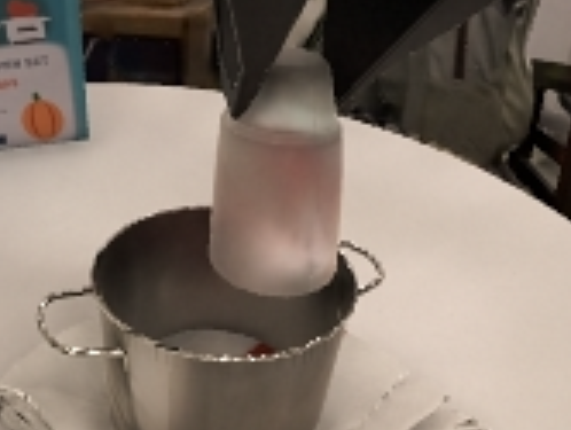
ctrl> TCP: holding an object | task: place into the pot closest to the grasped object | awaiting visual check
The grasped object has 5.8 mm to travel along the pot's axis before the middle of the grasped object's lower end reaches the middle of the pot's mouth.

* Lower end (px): x=272, y=258
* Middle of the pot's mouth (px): x=225, y=270
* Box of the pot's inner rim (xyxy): [96, 209, 352, 355]
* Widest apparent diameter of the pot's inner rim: 257 px
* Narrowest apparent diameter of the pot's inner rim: 145 px
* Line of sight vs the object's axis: 56°
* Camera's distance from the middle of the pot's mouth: 23.3 cm
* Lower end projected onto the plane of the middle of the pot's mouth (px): x=271, y=272

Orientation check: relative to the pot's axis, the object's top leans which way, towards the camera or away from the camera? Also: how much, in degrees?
Towards, 2°

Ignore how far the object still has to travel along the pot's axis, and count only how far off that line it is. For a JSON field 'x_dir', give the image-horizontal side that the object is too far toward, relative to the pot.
right

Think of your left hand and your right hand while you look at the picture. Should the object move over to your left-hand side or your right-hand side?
It should move over to the left-hand side.
